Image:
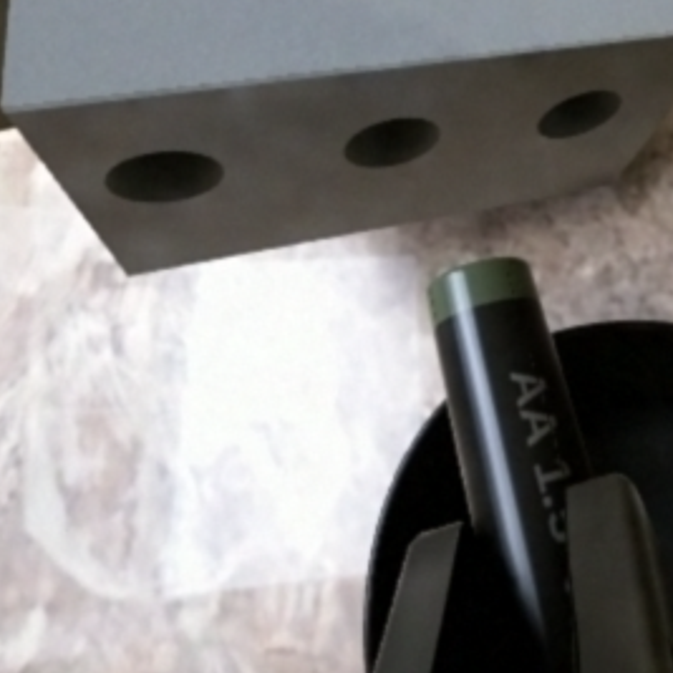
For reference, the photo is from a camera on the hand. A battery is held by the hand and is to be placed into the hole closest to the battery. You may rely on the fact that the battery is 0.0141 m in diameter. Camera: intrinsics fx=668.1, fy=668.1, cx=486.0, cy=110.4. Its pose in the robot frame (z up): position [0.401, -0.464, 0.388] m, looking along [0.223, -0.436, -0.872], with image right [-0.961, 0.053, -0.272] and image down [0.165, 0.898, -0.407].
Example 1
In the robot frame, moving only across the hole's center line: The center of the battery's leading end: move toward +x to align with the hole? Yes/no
Yes
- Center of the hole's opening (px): [392, 143]
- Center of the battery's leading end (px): [475, 269]
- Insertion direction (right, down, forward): [-0.28, -0.84, 0.48]
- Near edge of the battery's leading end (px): [472, 251]
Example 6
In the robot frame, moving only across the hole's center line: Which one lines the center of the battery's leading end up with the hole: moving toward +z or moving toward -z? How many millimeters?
-z, 5.1 mm
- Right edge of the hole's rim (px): [440, 131]
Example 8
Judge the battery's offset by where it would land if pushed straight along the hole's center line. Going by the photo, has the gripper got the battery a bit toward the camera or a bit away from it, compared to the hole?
A bit toward the camera, 7.1 mm.
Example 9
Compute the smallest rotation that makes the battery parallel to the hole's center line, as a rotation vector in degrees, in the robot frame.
[-2, 0, 1]
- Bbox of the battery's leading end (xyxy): [423, 246, 526, 289]
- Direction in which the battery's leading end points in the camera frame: [-0.25, -0.83, 0.50]
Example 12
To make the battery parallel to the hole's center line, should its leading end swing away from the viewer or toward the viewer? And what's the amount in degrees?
Toward, 2 deg
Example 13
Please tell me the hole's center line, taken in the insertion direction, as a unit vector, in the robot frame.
[0.23, -0.97, 0.00]
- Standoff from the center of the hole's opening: 24.8 mm
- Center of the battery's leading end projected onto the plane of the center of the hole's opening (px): [430, 111]
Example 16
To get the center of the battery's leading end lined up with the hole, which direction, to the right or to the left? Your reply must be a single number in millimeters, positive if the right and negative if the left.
-6.8
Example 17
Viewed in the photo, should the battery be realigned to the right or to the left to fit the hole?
Left
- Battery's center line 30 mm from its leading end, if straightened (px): [548, 528]
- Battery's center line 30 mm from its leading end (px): [541, 531]
